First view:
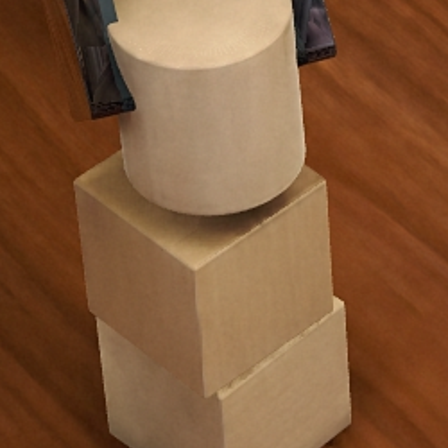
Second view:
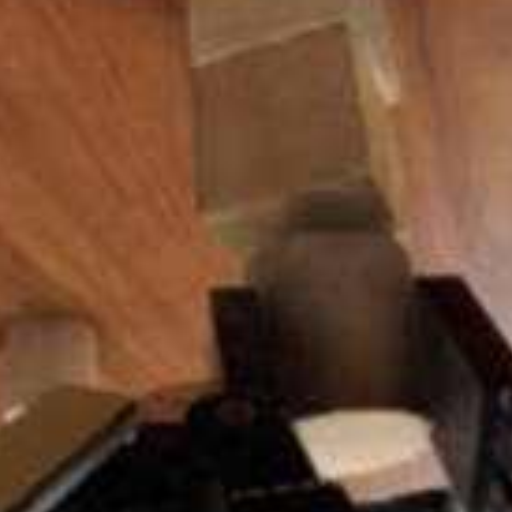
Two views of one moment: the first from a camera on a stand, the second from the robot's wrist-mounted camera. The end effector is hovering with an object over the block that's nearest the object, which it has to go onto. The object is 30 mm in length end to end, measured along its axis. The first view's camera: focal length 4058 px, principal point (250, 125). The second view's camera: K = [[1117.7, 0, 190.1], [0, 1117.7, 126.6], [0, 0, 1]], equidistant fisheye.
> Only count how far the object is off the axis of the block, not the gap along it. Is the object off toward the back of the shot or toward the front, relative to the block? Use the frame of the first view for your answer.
Toward the front

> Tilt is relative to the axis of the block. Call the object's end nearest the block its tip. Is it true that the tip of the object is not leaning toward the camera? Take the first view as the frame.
No

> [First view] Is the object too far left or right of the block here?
right

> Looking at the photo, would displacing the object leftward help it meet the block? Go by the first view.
Yes
